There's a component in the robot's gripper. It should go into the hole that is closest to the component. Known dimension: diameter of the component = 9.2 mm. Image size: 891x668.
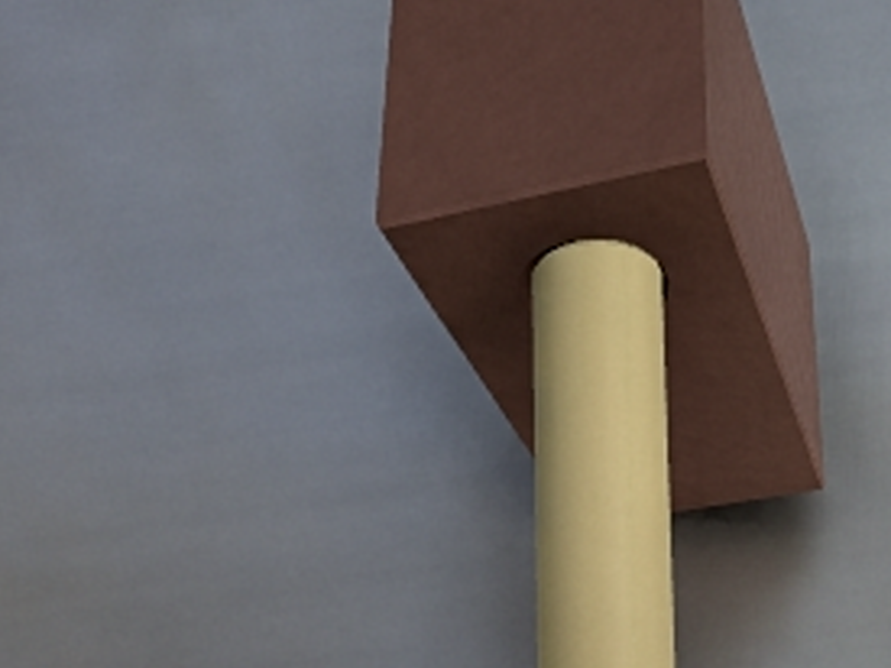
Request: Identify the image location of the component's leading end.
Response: x=596, y=269

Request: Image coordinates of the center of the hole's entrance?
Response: x=593, y=288

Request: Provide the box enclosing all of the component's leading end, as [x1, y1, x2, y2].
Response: [532, 235, 660, 299]

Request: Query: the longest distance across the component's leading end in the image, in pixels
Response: 127

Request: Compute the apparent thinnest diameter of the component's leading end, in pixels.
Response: 63

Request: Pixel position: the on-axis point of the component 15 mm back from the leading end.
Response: x=601, y=468

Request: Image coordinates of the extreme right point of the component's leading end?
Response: x=661, y=268

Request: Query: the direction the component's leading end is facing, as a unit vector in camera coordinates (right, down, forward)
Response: [-0.02, -0.97, 0.23]

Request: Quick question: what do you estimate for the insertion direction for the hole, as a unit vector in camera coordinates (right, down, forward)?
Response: [0.00, -0.92, 0.39]

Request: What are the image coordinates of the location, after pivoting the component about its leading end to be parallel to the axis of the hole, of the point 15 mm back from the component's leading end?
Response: x=595, y=451

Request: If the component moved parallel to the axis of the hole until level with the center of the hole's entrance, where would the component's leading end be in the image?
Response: x=596, y=212

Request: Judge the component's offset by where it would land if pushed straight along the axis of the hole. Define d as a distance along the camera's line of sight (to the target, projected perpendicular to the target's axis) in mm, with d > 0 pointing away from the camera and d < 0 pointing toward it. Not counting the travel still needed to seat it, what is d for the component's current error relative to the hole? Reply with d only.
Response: -8.8

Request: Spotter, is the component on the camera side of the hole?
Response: Yes

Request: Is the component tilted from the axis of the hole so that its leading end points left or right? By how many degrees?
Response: 1° left

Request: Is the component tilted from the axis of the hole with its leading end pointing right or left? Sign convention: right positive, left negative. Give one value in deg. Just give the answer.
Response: -1

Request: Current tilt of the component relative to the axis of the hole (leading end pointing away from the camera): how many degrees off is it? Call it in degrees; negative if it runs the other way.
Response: -10

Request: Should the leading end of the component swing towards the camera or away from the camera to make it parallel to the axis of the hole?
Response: Away

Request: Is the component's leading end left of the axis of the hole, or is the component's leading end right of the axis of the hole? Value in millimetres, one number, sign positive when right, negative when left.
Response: +0.2

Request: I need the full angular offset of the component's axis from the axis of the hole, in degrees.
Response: 10
